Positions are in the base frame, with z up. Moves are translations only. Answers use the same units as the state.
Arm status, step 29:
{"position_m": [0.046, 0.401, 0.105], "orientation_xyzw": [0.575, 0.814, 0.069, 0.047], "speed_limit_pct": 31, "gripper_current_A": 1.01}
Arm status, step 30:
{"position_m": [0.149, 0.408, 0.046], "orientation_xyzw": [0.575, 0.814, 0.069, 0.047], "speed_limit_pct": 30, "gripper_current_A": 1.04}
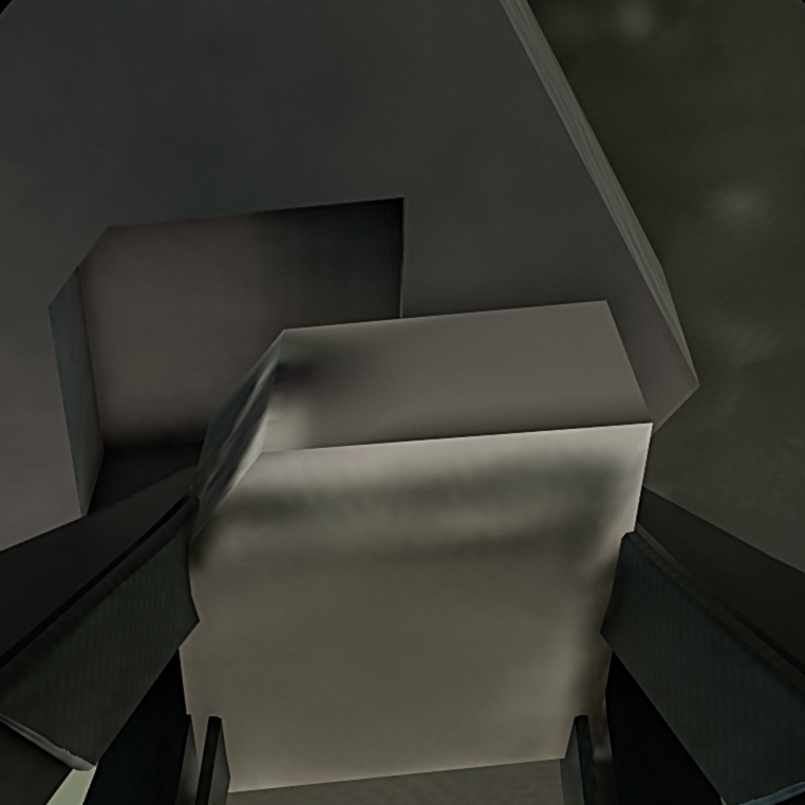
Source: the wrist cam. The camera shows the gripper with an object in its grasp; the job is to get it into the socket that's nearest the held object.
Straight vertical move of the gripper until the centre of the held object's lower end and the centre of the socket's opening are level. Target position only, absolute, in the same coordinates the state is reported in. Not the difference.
[0.149, 0.408, 0.025]
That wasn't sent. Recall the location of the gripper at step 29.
[0.046, 0.401, 0.105]
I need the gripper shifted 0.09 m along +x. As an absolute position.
[0.239, 0.408, 0.046]
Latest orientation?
[0.575, 0.814, 0.069, 0.047]
